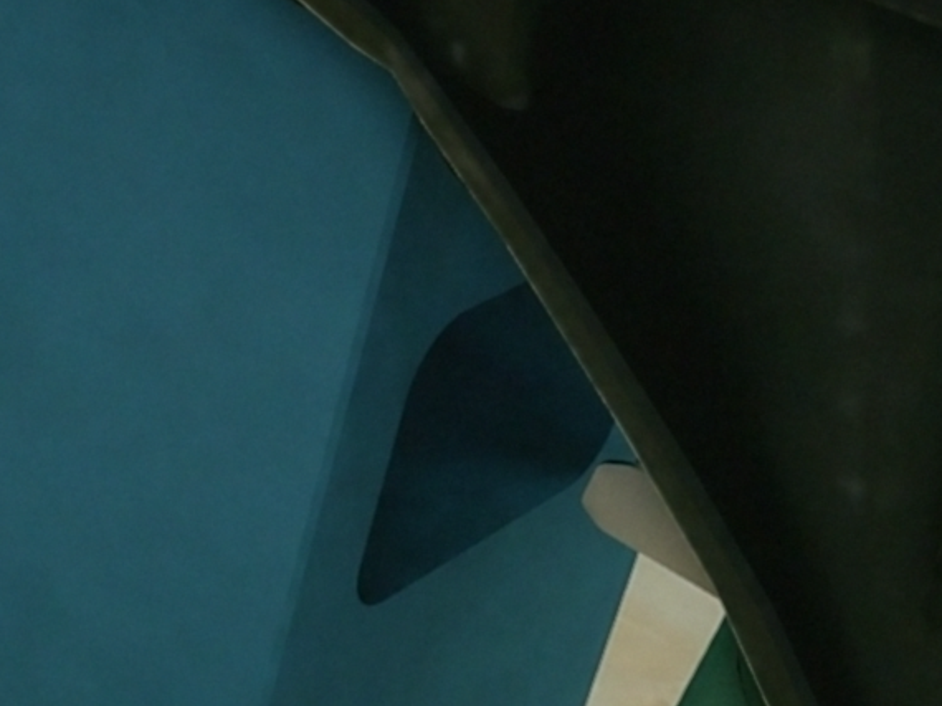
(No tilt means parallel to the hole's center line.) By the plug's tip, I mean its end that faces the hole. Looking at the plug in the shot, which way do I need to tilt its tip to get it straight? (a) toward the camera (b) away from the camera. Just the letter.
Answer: b
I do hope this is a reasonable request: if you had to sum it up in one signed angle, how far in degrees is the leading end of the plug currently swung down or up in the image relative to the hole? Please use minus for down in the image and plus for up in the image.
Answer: +2°
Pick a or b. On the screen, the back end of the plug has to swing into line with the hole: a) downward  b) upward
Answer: b
